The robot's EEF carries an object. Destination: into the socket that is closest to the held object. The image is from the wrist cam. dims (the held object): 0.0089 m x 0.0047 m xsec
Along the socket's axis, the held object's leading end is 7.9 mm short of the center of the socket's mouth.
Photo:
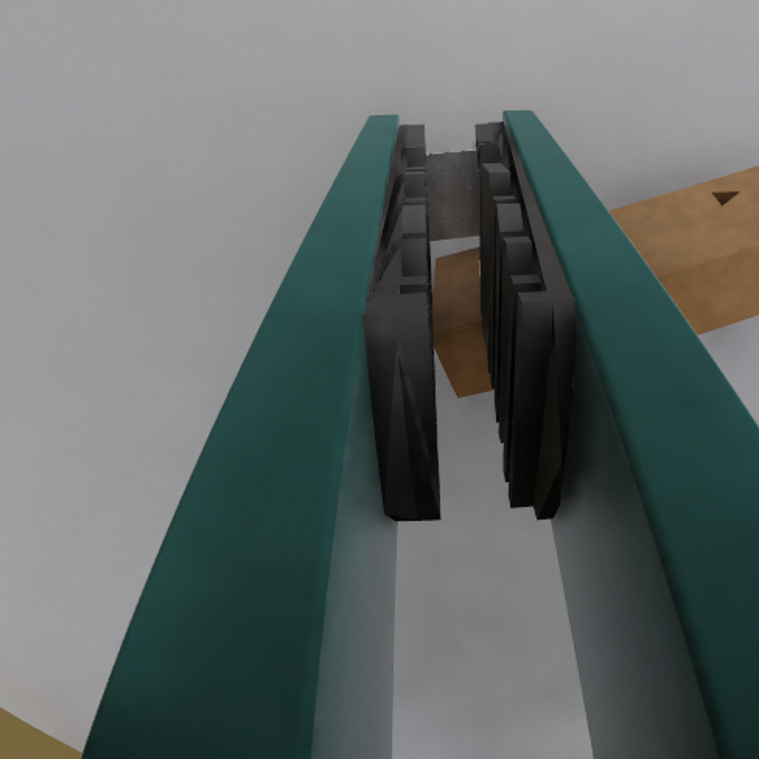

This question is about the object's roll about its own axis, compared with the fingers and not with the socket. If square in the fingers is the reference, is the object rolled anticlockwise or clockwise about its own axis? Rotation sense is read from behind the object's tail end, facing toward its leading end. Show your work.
Across its leading end, its midline runs from (420, 234) to (479, 227)
Square in the fingers, that would run from (420, 232) to (479, 229)
So it's rolled about 9° anticlockwise
Final answer: anticlockwise

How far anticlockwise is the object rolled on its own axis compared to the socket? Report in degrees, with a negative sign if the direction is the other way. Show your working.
Across its leading end, its midline runs from (420, 234) to (479, 227)
Matched to the socket, that would run from (420, 231) to (479, 230)
So it's rolled about 12° anticlockwise
Final answer: 12

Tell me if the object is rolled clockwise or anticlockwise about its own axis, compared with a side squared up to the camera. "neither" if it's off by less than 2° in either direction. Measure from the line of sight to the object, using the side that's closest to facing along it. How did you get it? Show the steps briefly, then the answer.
Across its leading end, its midline runs from (420, 234) to (479, 227)
Square to the camera, that would run from (420, 231) to (479, 230)
So it's rolled about 10° anticlockwise
Final answer: anticlockwise

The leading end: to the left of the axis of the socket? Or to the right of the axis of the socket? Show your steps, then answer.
Leading end at (449, 231), socket at (509, 259)
Gap along the axis ≈ 7.9 mm
Pushed straight in, it lands at (465, 273)
Its miss has a component of 45.6 px to the left
Scale that way ≈ 6.46 px/mm
Offset = 45.6 / 6.46 = 7.1 mm
Final answer: left

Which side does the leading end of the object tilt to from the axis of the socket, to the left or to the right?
left

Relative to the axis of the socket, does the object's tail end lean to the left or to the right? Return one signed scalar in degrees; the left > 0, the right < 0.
-17

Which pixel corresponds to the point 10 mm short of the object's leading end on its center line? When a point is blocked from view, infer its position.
(447, 169)

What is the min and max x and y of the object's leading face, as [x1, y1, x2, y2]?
[418, 220, 482, 242]
